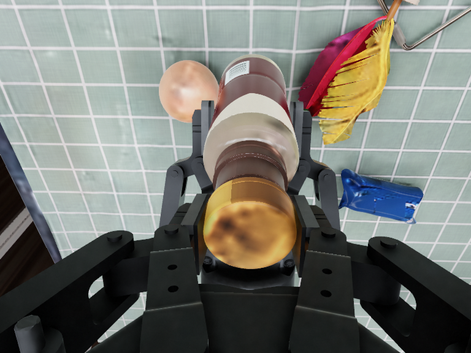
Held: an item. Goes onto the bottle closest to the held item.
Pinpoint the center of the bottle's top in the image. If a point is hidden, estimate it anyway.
[249, 204]

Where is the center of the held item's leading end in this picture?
[249, 213]

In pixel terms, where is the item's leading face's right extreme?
[293, 213]

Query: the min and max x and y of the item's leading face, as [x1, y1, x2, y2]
[206, 176, 293, 244]

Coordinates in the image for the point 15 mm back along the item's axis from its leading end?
[249, 235]

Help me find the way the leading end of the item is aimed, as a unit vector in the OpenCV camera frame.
[0.04, -0.53, 0.85]

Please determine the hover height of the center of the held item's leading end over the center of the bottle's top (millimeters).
6.1 mm

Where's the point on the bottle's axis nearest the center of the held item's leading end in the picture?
[249, 212]

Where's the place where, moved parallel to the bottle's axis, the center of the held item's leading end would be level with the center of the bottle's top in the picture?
[249, 204]
